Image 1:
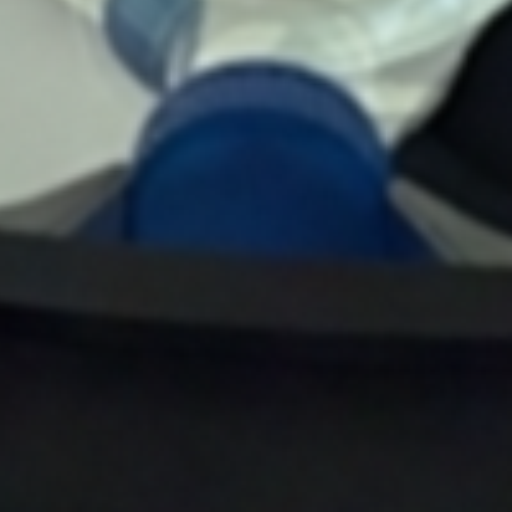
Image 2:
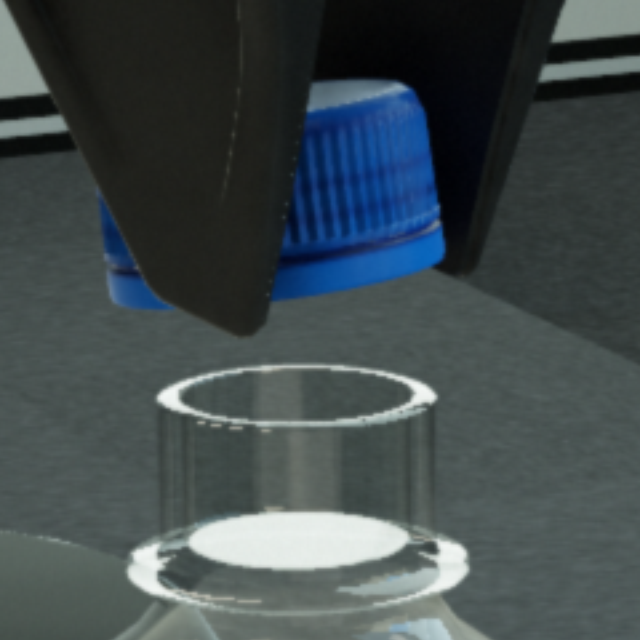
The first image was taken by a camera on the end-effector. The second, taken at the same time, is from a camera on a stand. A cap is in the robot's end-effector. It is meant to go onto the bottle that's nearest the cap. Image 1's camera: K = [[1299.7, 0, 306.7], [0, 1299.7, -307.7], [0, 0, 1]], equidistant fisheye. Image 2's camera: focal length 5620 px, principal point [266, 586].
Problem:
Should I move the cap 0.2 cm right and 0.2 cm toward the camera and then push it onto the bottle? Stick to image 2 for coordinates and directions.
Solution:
No. Swing the cap's back end 7 deg right and 4 deg toward the camera, pivoting on its leading end. Then make that move, and slide it straight on.
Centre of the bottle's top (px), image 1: [261, 139]
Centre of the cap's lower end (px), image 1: [260, 173]
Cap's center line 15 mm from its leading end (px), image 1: [254, 231]
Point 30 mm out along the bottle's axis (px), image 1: [250, 282]
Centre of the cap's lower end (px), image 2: [277, 277]
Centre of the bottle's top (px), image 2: [296, 394]
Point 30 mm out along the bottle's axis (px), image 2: [292, 82]
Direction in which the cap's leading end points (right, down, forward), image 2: [0.13, 0.97, 0.19]
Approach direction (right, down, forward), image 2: [0.01, 0.96, 0.27]
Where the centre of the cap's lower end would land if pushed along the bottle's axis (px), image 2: [279, 390]
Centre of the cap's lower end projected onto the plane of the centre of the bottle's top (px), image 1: [264, 126]
